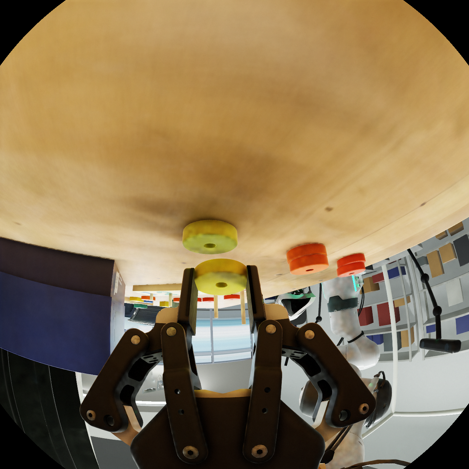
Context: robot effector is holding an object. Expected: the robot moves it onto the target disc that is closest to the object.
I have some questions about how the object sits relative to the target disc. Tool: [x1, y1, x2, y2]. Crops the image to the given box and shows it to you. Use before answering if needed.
[140, 200, 280, 340]
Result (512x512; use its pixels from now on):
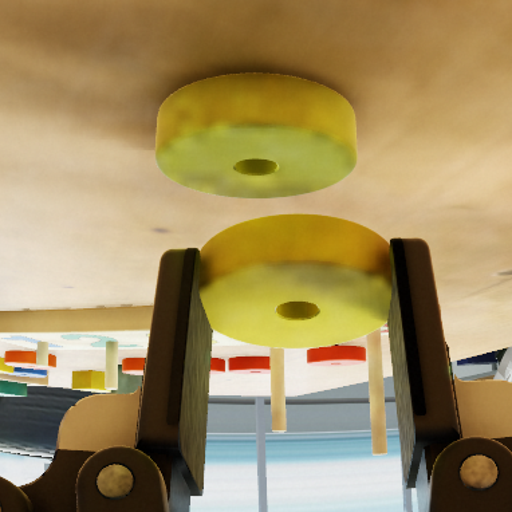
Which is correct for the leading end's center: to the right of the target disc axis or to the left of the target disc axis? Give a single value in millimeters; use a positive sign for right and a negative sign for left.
7.0
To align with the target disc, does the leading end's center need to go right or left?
left
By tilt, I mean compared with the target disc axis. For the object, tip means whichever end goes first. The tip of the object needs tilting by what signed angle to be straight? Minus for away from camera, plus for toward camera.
+15°
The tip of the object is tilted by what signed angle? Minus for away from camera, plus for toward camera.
-15°
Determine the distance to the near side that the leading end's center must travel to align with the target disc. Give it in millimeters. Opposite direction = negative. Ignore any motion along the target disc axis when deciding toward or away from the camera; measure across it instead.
10.6
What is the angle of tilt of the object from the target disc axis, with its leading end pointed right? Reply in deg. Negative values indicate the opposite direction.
1
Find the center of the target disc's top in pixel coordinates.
(256, 167)
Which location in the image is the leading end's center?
(296, 265)
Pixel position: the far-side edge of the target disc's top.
(258, 200)
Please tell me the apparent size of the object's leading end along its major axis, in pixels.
199
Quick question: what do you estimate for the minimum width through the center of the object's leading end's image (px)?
97
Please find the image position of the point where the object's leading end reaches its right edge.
(395, 264)
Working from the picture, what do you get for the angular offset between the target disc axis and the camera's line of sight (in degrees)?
69
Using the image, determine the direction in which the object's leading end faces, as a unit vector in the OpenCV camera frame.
[-0.06, -0.77, 0.64]
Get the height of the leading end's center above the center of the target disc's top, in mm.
15.2
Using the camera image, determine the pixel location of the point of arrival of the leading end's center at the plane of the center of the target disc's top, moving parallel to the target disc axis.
(294, 187)
